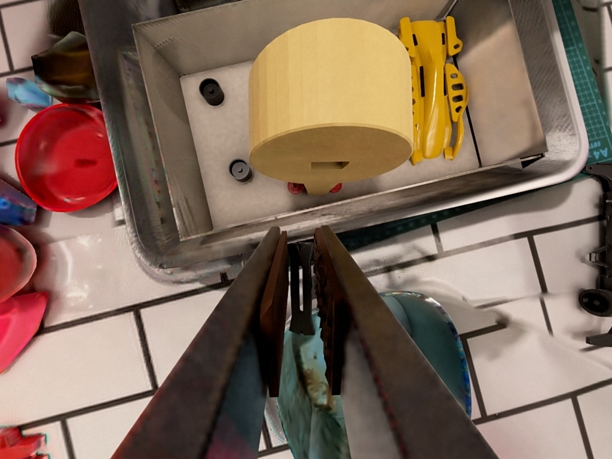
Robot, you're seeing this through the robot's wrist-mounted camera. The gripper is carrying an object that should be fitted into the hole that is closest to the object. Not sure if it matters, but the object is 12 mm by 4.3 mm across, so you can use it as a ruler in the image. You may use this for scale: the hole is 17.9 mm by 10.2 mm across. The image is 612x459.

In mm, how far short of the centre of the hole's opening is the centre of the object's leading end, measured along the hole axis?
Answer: 35 mm
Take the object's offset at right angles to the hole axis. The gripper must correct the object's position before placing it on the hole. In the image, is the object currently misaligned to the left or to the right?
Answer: To the left
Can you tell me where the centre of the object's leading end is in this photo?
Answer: (301, 242)
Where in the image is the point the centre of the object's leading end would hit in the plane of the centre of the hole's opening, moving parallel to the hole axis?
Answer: (299, 164)
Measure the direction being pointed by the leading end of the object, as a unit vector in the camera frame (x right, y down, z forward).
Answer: [-0.02, -1.00, 0.00]
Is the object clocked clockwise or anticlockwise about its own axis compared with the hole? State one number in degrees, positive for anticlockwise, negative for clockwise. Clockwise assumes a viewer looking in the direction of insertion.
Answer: 21
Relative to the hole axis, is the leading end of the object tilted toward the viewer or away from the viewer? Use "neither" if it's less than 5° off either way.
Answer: neither
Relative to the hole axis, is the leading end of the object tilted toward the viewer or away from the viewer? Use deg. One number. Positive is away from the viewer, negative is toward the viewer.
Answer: -1
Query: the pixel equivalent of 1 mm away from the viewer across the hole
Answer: 0.8
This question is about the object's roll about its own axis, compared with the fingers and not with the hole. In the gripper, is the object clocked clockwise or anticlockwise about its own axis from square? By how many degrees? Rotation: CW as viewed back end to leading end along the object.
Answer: anticlockwise, 22°
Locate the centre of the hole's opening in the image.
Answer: (327, 165)
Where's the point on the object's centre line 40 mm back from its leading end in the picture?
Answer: (302, 333)
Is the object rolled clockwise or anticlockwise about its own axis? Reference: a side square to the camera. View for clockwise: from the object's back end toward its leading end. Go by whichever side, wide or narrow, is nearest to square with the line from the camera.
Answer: anticlockwise
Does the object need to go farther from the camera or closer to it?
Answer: Farther from the camera, by 3 mm.
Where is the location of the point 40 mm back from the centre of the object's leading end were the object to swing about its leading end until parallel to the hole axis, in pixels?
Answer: (303, 334)
